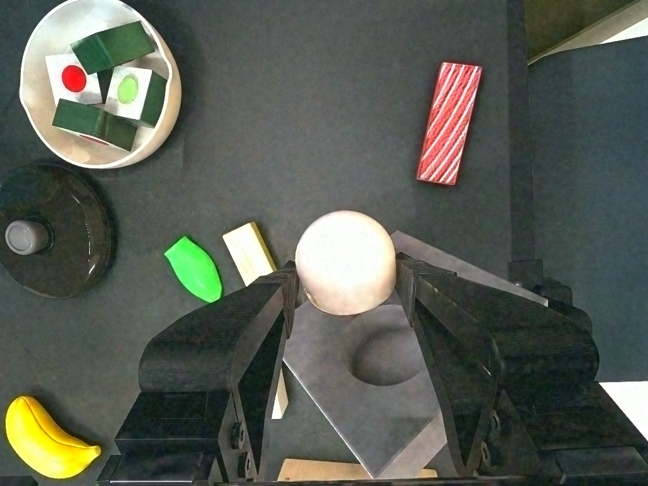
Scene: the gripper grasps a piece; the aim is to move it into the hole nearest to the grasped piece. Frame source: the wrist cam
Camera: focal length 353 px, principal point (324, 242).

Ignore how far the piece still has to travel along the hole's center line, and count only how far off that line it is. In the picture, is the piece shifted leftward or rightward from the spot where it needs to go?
It's shifted leftward.
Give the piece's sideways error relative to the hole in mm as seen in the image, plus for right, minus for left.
-4 mm
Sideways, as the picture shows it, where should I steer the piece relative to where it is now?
Further right
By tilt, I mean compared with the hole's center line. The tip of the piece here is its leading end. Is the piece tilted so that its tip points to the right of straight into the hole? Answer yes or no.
no
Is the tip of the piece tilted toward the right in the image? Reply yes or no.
no
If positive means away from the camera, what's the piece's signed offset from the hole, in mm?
+10 mm
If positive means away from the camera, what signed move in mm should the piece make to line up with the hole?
-10 mm
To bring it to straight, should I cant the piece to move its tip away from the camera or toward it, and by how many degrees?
Tip away from the camera, 2°
